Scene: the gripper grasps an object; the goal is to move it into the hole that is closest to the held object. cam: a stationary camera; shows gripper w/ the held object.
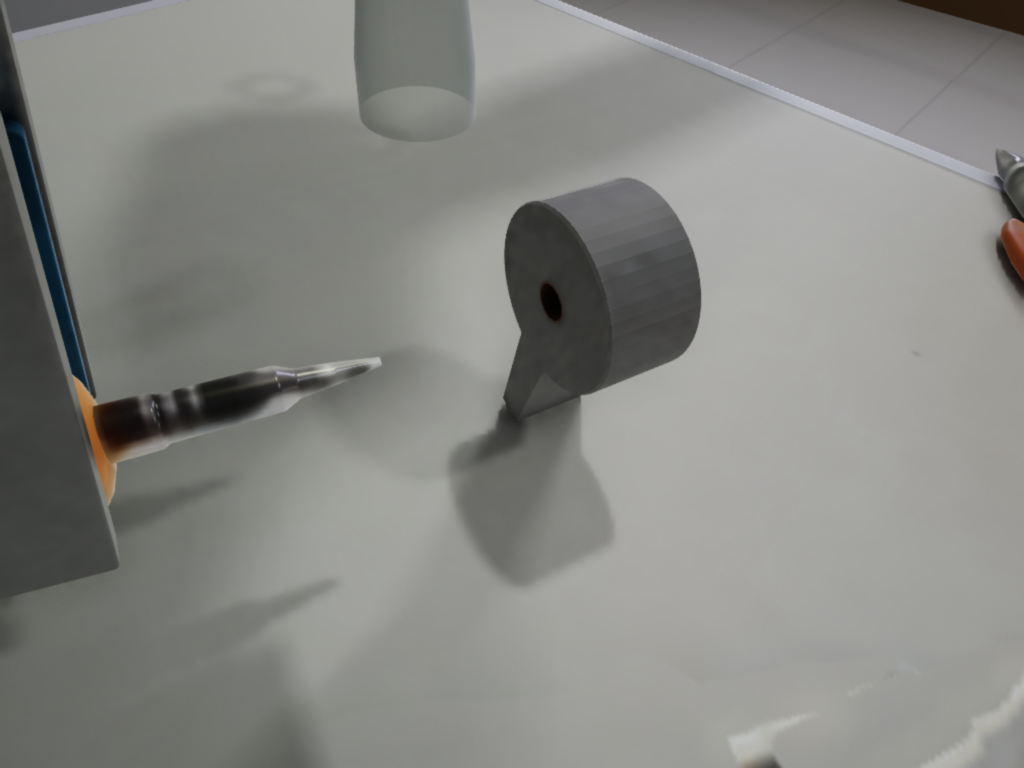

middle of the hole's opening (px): [550, 302]
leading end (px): [379, 361]
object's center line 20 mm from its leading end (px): [261, 392]
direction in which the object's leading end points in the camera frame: [0.88, -0.27, 0.39]
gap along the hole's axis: 35.0 mm
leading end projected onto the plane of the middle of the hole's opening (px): [552, 303]
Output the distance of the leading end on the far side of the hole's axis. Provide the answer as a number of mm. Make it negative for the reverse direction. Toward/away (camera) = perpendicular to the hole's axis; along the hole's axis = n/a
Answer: -0.3
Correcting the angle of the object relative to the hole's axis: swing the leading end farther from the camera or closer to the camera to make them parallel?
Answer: closer
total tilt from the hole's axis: 4 degrees
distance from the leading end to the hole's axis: 0.4 mm
